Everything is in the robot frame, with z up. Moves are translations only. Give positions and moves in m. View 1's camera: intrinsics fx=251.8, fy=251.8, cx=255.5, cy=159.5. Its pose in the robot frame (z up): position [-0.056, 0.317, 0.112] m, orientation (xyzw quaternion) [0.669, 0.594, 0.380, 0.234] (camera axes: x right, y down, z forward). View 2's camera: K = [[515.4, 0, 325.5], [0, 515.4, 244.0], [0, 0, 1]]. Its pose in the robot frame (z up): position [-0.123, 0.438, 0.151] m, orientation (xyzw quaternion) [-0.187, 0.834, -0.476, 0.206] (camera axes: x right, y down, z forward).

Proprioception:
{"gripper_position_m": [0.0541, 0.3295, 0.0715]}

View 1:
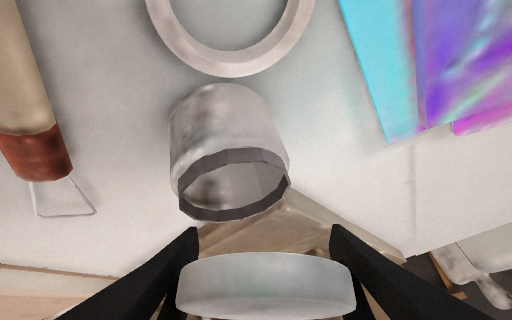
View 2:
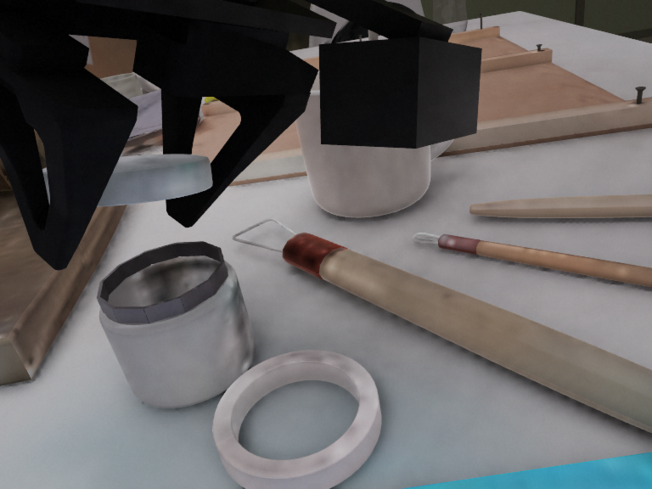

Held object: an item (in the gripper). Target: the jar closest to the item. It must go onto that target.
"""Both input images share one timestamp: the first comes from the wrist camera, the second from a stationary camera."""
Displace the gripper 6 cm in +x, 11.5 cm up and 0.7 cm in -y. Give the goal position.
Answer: [0.1141, 0.3225, 0.1865]
